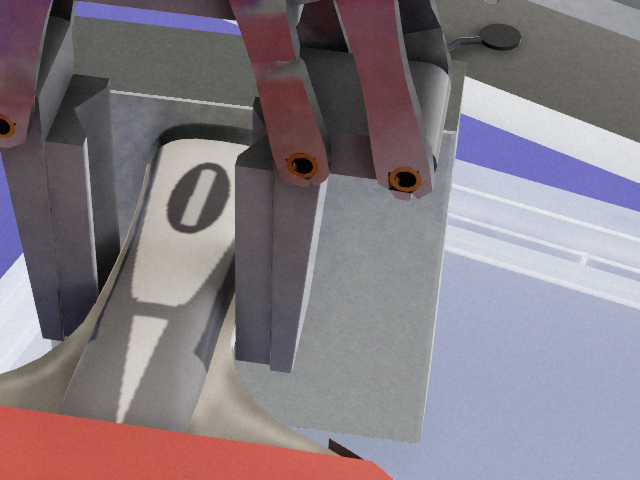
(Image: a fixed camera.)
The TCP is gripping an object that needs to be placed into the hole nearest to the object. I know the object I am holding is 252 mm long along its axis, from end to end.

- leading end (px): (219, 183)
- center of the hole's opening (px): (224, 167)
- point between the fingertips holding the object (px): (177, 312)
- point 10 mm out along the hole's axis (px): (216, 193)
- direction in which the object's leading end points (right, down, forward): [0.15, -0.53, 0.83]
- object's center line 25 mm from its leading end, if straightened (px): (199, 251)
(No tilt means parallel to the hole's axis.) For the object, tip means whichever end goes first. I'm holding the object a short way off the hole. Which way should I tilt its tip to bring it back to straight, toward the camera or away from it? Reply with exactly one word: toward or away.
toward
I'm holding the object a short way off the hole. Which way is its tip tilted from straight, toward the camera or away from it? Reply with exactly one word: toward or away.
away
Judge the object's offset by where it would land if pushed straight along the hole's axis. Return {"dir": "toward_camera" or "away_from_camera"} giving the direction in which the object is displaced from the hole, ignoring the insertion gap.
{"dir": "away_from_camera"}
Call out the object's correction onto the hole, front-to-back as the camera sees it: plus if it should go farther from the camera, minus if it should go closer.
-3.2 mm
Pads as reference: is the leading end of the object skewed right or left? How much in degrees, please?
0.2° left
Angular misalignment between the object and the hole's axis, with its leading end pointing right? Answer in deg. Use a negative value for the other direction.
2.6
